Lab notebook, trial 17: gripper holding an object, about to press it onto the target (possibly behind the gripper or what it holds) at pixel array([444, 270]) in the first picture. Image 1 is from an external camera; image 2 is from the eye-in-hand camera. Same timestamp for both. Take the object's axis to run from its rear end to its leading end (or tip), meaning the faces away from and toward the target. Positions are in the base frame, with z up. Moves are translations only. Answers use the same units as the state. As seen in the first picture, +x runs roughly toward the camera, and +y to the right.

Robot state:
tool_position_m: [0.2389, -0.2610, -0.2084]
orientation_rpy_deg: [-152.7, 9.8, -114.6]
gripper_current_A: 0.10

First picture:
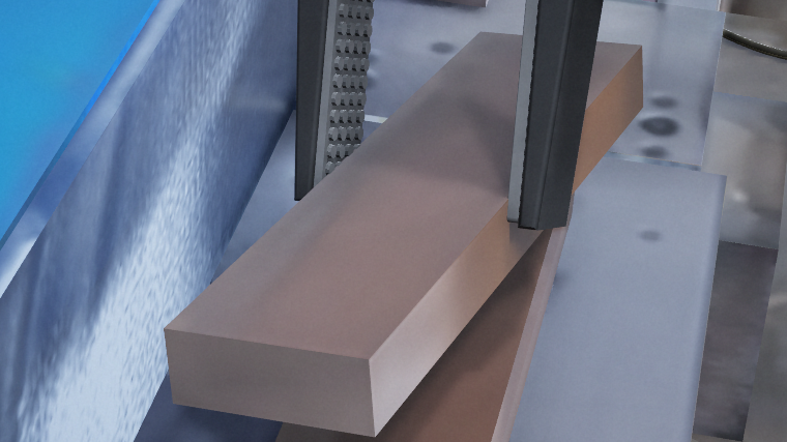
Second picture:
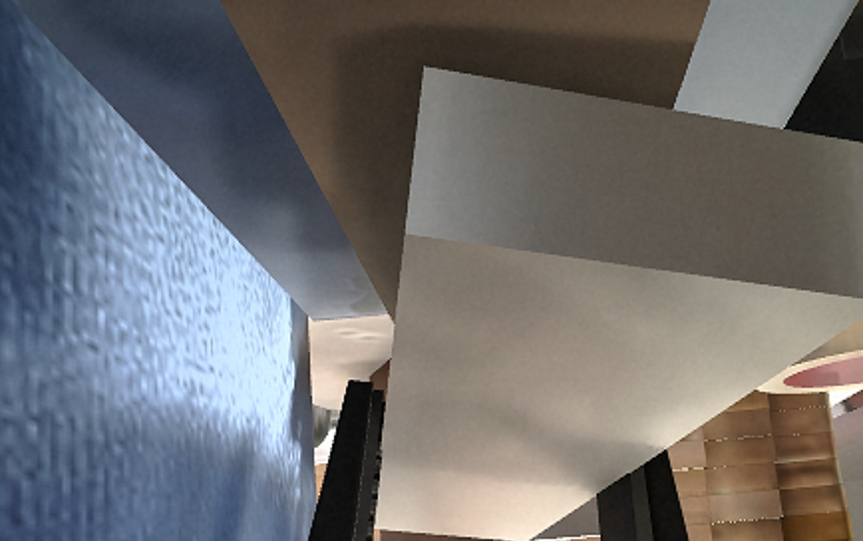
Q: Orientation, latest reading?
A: [-152.7, 9.8, -114.6]

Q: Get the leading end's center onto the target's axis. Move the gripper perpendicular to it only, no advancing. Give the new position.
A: [0.2274, -0.2577, -0.2084]

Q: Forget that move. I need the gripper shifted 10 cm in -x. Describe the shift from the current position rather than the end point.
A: [-0.1000, 0.0000, 0.0000]
